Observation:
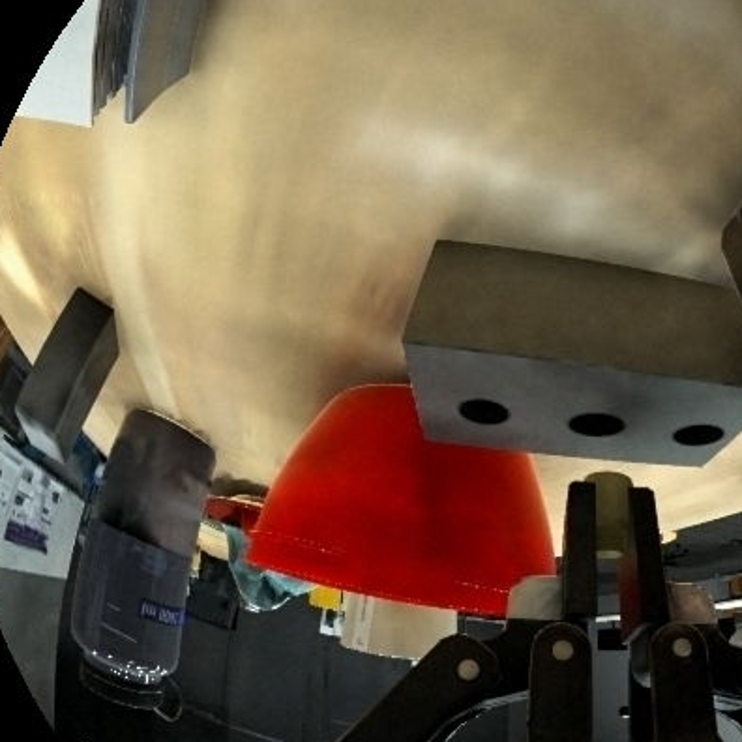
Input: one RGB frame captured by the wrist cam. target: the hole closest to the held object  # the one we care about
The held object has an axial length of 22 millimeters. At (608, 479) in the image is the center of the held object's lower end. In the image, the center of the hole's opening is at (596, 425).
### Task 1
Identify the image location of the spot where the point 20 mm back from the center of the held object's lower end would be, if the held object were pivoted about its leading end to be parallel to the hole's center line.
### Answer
(608, 550)
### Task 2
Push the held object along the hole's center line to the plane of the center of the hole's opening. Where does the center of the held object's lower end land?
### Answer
(607, 439)
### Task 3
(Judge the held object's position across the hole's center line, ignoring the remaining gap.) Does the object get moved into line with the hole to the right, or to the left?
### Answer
left
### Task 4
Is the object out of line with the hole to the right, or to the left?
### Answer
right
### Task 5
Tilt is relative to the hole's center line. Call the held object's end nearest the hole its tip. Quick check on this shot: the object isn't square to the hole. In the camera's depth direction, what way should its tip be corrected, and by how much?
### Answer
Toward the camera, 7°
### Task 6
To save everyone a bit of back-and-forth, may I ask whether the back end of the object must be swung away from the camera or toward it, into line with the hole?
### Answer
Away
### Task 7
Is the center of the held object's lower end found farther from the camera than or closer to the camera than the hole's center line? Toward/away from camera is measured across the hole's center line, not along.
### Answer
farther
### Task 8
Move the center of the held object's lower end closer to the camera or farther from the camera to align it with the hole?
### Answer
closer
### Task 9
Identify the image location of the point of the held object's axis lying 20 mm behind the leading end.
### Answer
(607, 547)
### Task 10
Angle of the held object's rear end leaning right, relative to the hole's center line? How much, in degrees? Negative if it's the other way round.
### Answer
-1
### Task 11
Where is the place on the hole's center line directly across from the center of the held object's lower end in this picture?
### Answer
(596, 468)
